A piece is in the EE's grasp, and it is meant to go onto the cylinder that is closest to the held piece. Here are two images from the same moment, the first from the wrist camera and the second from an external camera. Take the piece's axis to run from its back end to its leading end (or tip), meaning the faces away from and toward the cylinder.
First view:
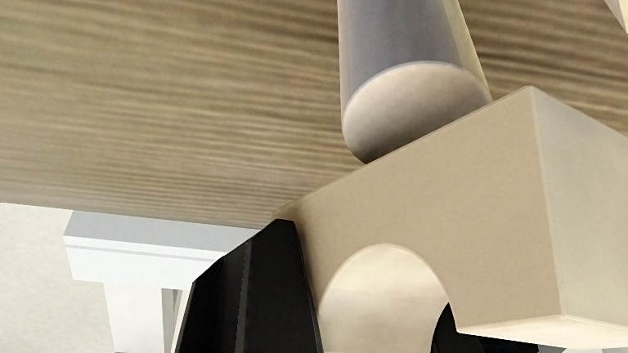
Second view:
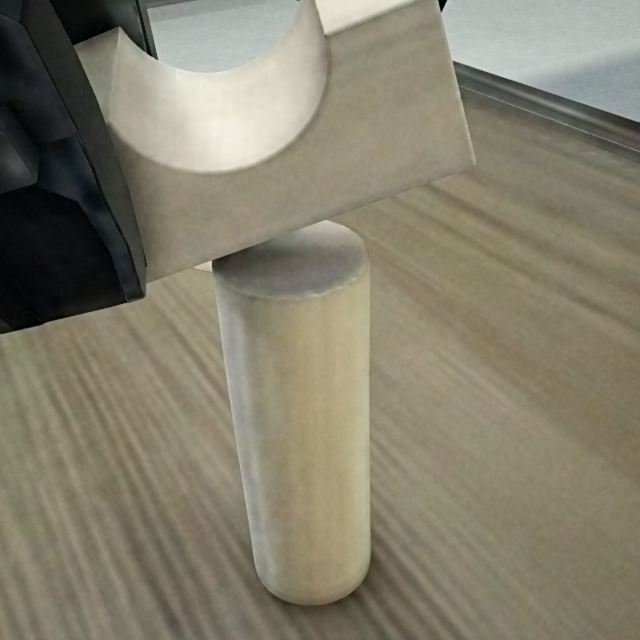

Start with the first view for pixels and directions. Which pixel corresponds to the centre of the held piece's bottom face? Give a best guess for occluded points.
(428, 183)

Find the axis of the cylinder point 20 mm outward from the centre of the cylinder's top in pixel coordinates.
(431, 201)

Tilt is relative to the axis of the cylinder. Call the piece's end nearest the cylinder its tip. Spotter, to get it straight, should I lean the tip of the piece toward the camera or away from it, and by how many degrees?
Away from the camera, 21°

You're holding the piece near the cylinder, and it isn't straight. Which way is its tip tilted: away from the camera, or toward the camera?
toward

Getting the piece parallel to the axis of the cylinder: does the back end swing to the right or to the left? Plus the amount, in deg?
Right, 6°

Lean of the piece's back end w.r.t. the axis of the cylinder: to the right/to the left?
Left

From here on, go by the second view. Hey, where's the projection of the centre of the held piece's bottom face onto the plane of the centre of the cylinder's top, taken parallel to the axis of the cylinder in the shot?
(288, 252)

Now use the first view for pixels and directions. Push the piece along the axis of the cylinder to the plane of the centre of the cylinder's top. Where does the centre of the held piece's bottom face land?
(418, 128)

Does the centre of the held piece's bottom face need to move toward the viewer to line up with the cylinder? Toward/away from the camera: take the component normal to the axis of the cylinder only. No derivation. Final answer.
Yes

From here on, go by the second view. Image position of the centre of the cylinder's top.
(289, 251)

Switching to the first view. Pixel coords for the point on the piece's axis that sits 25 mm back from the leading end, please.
(438, 325)

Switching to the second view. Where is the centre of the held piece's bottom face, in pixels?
(282, 178)

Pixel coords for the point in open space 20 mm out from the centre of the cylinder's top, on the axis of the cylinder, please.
(281, 149)

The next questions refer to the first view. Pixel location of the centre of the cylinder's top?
(417, 126)

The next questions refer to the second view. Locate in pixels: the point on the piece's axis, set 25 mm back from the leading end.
(221, 53)
